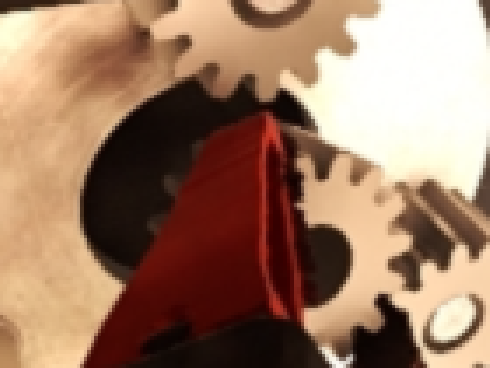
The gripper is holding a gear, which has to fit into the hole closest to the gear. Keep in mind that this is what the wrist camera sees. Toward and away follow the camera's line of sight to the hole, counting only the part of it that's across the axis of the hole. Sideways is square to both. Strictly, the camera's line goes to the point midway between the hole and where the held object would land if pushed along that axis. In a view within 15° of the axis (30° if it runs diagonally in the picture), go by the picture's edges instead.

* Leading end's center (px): (248, 222)
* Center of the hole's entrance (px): (208, 189)
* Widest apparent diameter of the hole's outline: 257 px
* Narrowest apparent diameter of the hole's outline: 199 px
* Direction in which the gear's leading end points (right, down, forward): [-0.54, -0.19, 0.82]
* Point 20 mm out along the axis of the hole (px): (245, 244)
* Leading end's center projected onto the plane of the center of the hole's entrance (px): (231, 197)

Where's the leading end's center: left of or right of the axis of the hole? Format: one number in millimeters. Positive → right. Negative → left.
+2.9

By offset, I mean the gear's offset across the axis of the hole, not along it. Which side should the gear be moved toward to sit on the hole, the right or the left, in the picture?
left

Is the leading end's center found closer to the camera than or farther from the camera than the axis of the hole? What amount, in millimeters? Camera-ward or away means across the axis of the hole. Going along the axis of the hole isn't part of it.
Farther, 5.0 mm

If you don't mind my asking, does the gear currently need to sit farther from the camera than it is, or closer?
closer

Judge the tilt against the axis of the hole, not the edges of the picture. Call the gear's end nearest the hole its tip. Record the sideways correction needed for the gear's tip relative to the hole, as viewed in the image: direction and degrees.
Right, 11.3°

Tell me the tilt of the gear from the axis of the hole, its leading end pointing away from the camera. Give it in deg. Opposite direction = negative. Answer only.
+9.3
